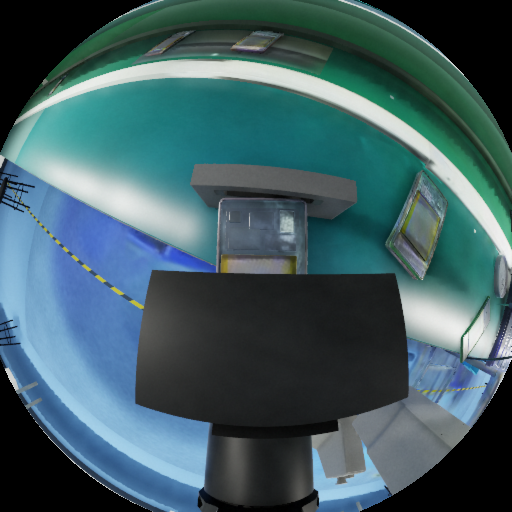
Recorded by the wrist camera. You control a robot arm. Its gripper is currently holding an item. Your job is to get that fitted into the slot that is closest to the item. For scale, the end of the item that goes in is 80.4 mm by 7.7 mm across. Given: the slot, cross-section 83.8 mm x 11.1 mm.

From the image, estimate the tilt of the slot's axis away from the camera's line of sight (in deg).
68
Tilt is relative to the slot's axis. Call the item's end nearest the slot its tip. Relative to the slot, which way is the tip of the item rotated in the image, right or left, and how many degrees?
Left, 4 degrees
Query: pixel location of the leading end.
[263, 198]
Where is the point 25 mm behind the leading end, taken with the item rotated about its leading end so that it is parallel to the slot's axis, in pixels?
[260, 224]
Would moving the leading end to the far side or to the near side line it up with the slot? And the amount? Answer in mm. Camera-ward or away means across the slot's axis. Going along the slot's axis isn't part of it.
Can't tell exactly from this view: probably between 9 mm to the near side and 2 mm to the far side. I'd look again from closer, or from another side.
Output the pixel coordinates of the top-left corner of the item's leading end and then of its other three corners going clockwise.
[221, 197], [305, 199], [303, 201], [222, 199]
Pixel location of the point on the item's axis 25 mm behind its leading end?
[262, 225]
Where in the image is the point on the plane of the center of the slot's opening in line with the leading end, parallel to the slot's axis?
[263, 195]
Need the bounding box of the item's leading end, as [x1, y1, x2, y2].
[221, 197, 305, 201]
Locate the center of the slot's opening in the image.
[268, 196]
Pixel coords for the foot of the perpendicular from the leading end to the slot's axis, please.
[268, 199]
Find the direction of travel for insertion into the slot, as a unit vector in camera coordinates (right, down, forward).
[0.10, -0.99, 0.06]
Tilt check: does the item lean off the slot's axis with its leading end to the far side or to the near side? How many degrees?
2 degrees to the near side
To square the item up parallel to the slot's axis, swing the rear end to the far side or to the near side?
Near side
